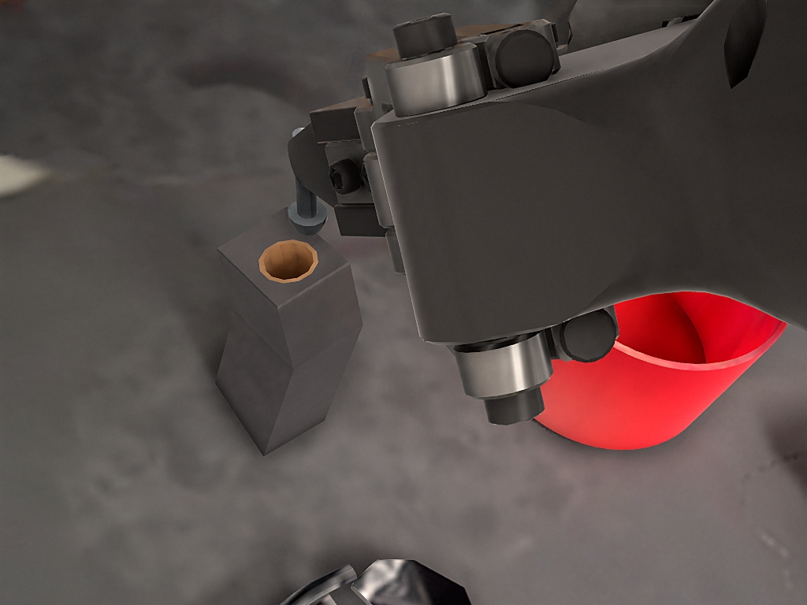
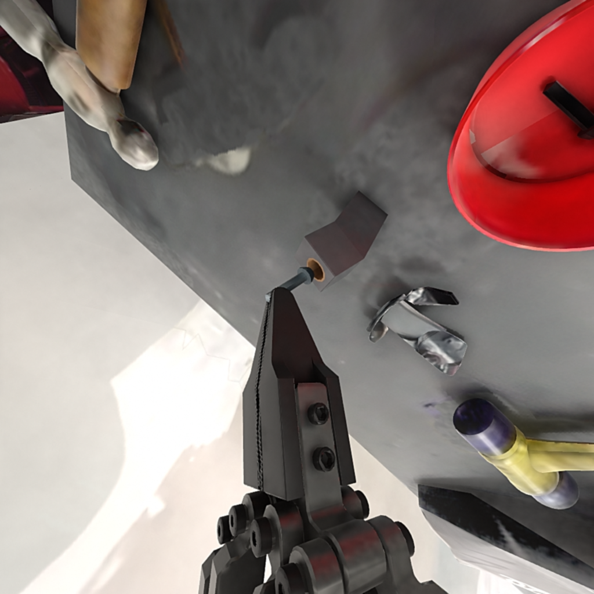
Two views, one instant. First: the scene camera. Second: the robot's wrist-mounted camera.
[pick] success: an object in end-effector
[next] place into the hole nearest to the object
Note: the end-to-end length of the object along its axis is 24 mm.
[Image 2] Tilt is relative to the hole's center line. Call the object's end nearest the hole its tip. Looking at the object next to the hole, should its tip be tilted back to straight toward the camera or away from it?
Its tip should be tilted back toward the camera.

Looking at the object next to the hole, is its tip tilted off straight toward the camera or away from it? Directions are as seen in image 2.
Its tip is tilted off away from the camera.

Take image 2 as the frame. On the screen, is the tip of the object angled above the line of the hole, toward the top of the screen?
Yes

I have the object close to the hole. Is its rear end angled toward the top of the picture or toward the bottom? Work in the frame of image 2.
Bottom

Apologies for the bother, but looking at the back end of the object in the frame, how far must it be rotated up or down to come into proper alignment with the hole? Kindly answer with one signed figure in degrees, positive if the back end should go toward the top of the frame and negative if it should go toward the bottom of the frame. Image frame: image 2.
+2°

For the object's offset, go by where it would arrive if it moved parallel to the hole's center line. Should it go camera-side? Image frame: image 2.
No.

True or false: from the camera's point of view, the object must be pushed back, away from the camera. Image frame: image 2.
True

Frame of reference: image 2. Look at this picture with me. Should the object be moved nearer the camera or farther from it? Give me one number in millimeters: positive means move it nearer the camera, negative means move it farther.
-5 mm
